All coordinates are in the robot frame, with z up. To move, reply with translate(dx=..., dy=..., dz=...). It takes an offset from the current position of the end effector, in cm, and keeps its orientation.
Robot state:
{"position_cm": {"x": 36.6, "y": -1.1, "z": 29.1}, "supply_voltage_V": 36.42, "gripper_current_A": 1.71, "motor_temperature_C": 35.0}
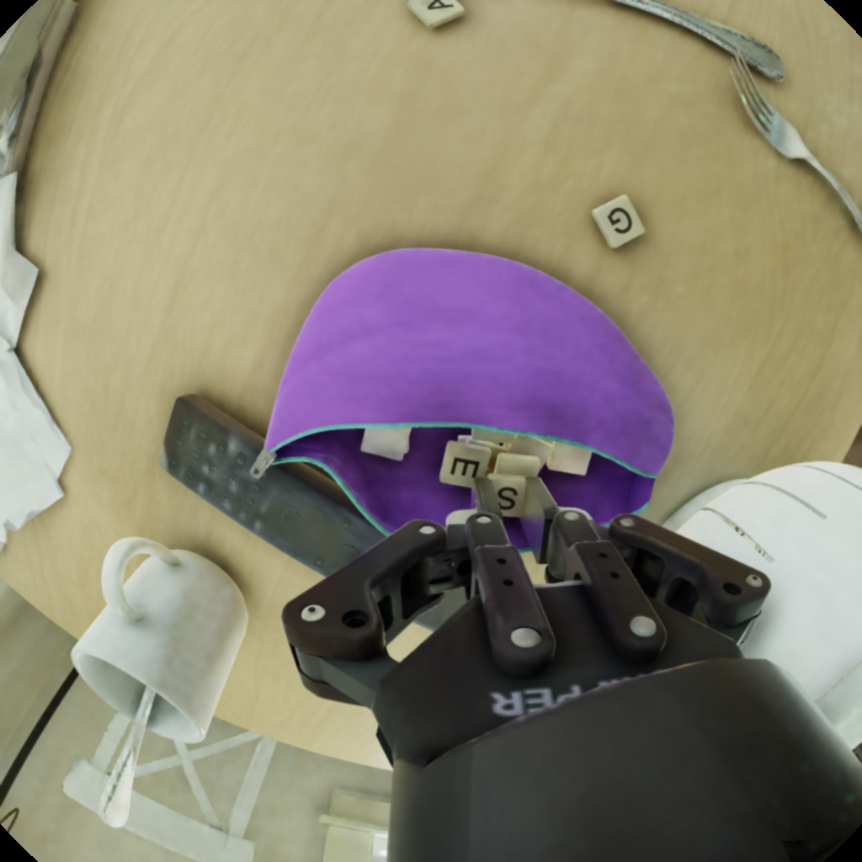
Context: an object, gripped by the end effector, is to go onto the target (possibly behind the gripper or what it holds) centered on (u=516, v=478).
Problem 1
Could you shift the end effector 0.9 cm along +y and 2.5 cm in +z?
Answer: translate(dx=0.0, dy=0.9, dz=2.5)
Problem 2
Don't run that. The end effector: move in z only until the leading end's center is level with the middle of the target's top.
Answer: translate(dx=0.0, dy=0.0, dz=-0.2)
